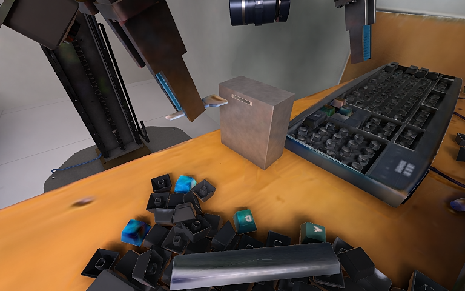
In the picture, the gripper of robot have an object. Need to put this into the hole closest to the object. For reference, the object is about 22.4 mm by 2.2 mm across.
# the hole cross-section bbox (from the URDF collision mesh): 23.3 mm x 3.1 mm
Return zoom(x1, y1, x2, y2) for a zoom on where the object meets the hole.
zoom(150, 40, 300, 190)
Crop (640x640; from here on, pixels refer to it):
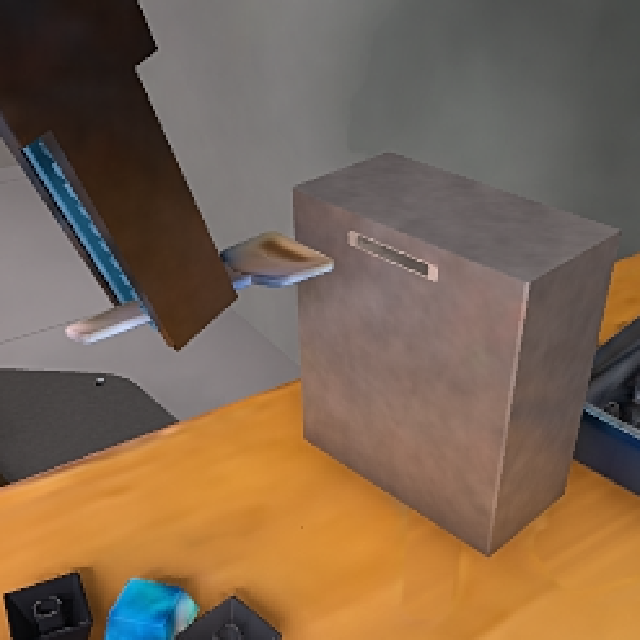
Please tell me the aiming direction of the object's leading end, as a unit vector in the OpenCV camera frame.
[0.69, -0.42, 0.59]
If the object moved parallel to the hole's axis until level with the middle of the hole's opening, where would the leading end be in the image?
[361, 223]
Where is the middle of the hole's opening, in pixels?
[391, 255]
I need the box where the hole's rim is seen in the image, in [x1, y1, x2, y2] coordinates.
[356, 234, 428, 277]
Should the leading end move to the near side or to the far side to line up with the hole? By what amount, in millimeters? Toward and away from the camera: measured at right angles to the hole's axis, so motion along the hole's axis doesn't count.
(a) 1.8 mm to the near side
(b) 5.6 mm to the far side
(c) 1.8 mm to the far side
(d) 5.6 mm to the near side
d
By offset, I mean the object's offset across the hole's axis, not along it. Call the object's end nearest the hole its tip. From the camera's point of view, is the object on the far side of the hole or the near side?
The far side
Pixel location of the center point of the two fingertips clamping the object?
[176, 302]
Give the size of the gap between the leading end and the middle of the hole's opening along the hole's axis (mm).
18.6 mm
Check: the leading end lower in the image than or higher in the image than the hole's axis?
Higher
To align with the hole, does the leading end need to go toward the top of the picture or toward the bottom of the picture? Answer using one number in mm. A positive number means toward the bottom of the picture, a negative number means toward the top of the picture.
+9.6
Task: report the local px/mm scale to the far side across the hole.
2.8
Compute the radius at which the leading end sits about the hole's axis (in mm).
11.1 mm
